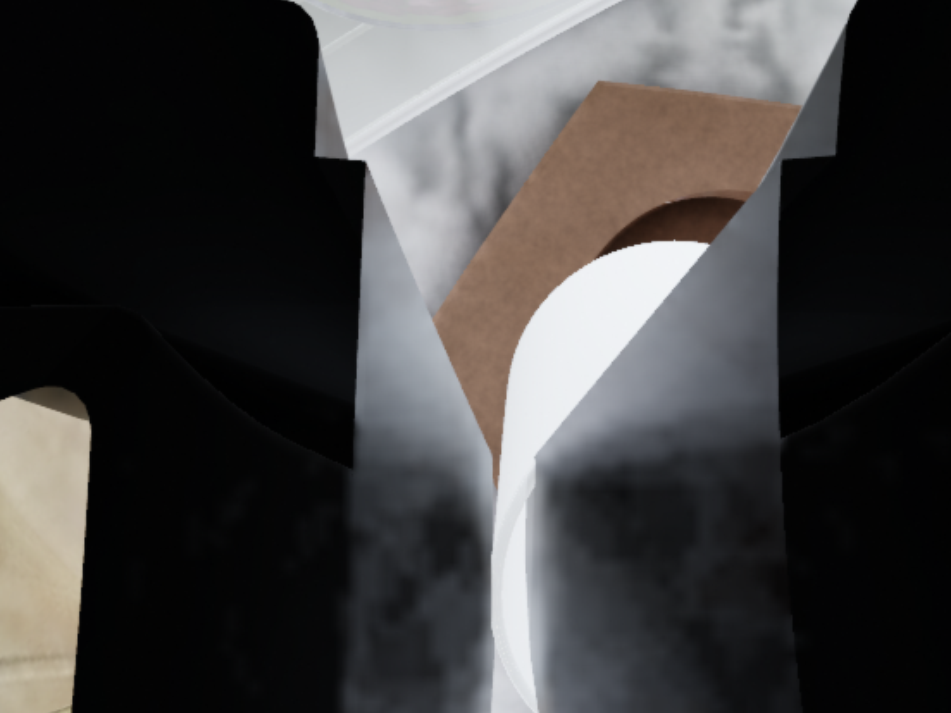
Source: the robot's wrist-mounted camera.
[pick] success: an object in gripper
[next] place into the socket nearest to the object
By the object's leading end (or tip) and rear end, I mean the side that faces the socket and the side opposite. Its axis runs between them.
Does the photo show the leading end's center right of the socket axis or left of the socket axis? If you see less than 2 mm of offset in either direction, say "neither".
Left
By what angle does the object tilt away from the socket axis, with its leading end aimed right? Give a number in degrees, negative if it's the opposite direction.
0
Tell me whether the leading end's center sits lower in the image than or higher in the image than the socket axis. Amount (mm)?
Lower, 4 mm
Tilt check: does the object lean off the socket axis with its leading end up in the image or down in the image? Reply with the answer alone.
Up
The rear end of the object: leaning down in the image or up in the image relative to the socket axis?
Down
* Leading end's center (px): [666, 393]
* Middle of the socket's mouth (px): [730, 359]
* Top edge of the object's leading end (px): [673, 238]
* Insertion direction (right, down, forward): [-0.14, -0.12, 0.98]
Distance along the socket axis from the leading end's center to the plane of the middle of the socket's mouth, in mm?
Unclear from nearly end-on: about 0 to 14 mm. A look from the side would settle it.
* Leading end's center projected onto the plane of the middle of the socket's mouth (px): [658, 388]
